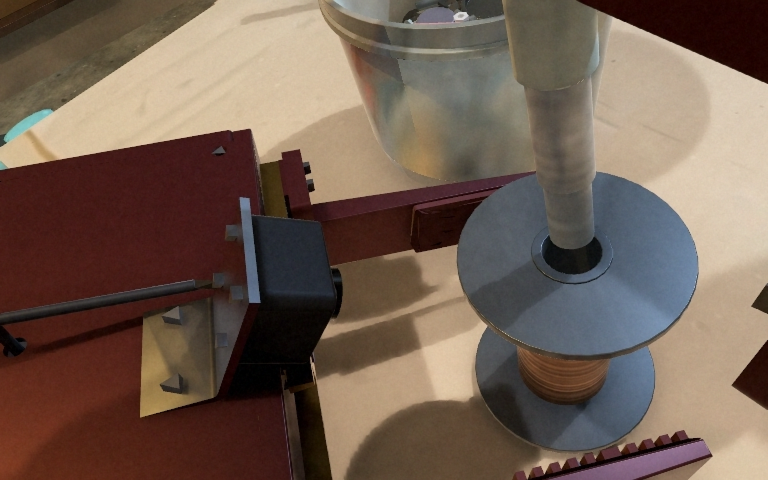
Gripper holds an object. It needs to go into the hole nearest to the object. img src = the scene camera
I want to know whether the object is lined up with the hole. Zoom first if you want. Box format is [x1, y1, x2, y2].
[430, 130, 630, 330]
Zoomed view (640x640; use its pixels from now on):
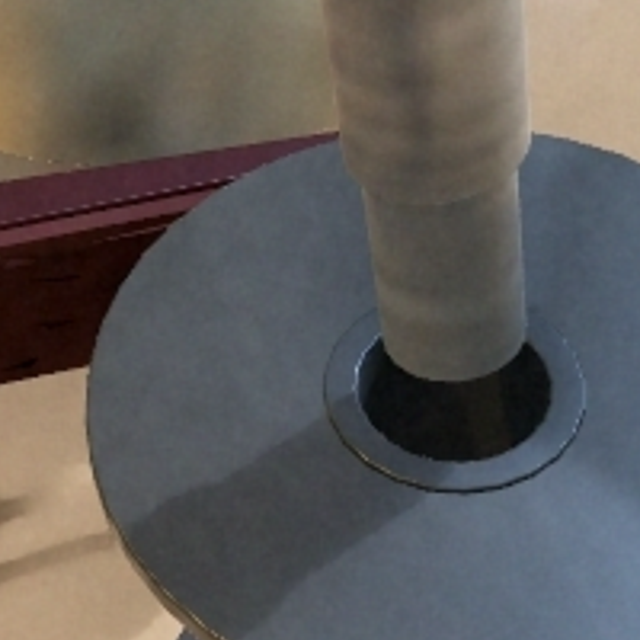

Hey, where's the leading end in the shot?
(454,340)

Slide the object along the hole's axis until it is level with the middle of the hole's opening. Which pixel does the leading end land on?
(450,385)

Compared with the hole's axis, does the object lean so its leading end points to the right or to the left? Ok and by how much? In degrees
7° right

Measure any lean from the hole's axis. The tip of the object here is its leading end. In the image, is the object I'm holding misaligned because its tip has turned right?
Yes

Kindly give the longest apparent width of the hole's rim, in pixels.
190

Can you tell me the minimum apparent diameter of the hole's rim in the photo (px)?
146

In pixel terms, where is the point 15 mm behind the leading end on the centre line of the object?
(439,187)

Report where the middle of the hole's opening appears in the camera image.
(452,385)

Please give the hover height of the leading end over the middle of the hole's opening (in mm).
5.6

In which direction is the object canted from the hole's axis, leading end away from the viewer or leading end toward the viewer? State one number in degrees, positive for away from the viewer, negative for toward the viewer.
-6

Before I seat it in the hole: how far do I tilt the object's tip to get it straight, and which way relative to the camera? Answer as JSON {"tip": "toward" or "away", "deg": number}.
{"tip": "away", "deg": 6}

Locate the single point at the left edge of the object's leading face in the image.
(383,340)

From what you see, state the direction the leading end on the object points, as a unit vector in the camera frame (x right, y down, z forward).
[0.28, 0.68, 0.67]

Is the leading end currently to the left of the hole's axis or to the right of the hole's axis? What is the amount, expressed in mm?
0.1 mm left

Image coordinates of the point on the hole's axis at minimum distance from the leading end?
(456,339)

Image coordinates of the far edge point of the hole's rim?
(458,313)
